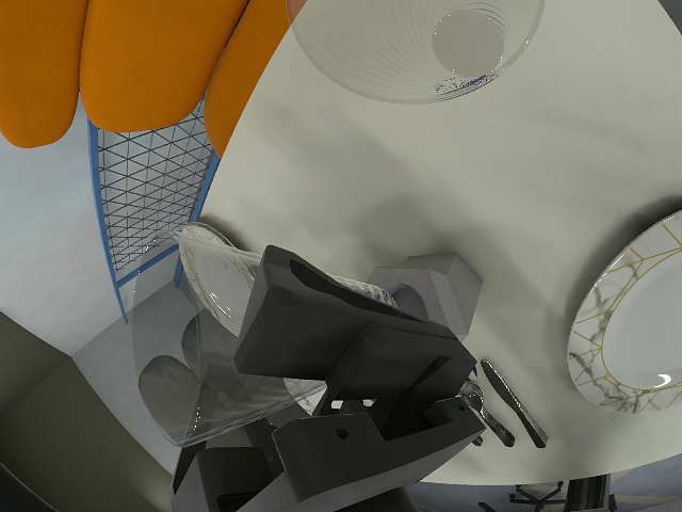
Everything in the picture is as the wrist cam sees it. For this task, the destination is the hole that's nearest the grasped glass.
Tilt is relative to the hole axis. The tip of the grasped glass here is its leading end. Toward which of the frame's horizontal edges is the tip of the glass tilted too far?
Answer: Toward the top edge

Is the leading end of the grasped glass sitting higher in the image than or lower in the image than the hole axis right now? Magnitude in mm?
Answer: 1.0 mm lower

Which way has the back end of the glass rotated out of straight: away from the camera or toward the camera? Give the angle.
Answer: Toward the camera, 10°

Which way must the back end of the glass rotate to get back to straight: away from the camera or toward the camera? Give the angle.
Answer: Away from the camera, 10°

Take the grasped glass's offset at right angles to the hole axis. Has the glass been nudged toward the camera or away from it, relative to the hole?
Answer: Away from it

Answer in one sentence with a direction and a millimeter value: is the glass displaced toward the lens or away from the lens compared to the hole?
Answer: It is displaced 7.9 mm away from the lens.

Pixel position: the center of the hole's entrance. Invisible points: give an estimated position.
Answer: (390, 324)

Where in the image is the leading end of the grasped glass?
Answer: (366, 323)

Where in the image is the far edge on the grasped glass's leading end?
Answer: (335, 320)

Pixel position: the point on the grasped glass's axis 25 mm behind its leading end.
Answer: (346, 325)

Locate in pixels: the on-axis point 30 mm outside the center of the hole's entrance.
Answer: (364, 321)

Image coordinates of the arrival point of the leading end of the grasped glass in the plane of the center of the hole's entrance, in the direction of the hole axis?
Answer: (382, 324)

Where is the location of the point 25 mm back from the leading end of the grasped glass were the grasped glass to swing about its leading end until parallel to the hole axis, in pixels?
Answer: (342, 320)
